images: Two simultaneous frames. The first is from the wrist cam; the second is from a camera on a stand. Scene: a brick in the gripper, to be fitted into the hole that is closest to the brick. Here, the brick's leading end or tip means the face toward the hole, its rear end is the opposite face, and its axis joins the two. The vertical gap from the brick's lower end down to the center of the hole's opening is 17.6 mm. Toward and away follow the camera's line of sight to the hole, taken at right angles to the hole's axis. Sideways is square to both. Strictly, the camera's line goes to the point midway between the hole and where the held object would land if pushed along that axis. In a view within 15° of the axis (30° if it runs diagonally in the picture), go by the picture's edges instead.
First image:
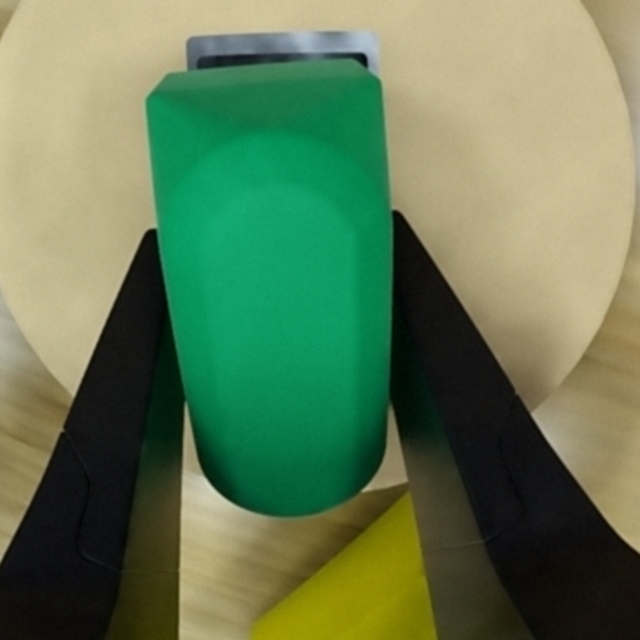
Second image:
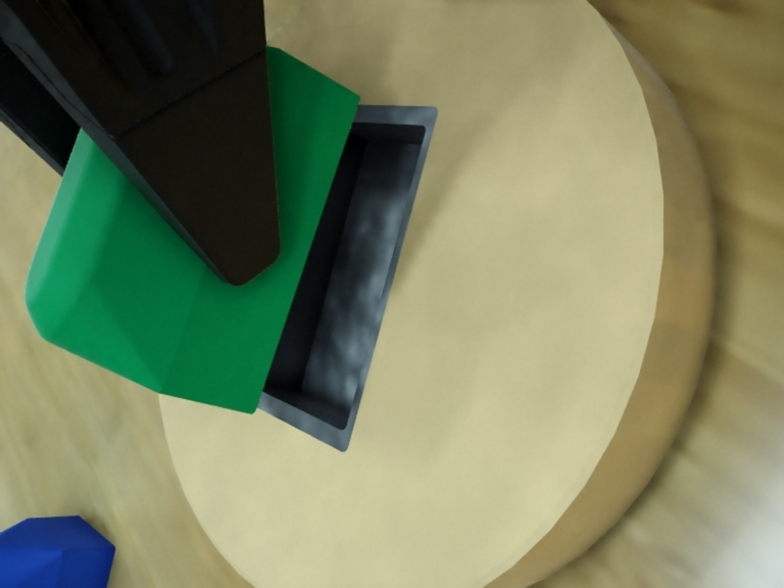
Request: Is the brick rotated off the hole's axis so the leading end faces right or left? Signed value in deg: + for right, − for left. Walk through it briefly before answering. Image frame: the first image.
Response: Leading end at (274, 246)
30 mm back along its center line: (283, 338)
If it were straight, that would be at (241, 320)
The difference has a component of 45.8 px right
At about 7.51 px/mm, that's 45.8 / 7.51 = 6.1 mm
Its rear end leans asin(6.1 / 30) = 12° that way, so its leading end points left
Answer: -12

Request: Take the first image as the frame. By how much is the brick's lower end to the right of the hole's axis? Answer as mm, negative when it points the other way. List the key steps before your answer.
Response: Leading end at (274, 246), hole at (285, 216)
Gap along the axis ≈ 17.6 mm
Pushed straight in, it lands at (286, 218)
Its miss has a component of 2.2 px right
Scale that way ≈ 4.92 px/mm
Offset = 2.2 / 4.92 = 0.4 mm
Answer: 0.4

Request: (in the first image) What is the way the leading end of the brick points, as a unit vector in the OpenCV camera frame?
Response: [-0.05, -0.42, 0.91]

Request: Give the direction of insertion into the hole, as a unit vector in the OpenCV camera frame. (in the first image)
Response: [0.14, -0.34, 0.93]

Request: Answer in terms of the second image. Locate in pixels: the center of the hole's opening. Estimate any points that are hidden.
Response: (333, 265)

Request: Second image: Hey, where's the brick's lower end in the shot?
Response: (271, 246)

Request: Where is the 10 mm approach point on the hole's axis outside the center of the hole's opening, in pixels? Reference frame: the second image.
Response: (299, 256)

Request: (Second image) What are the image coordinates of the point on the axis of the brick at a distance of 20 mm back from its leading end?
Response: (181, 211)

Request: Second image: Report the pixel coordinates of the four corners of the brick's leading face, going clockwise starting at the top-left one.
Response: (285, 108), (362, 94), (254, 416), (191, 379)

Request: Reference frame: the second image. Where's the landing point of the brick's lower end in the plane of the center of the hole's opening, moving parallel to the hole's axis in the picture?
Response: (333, 263)
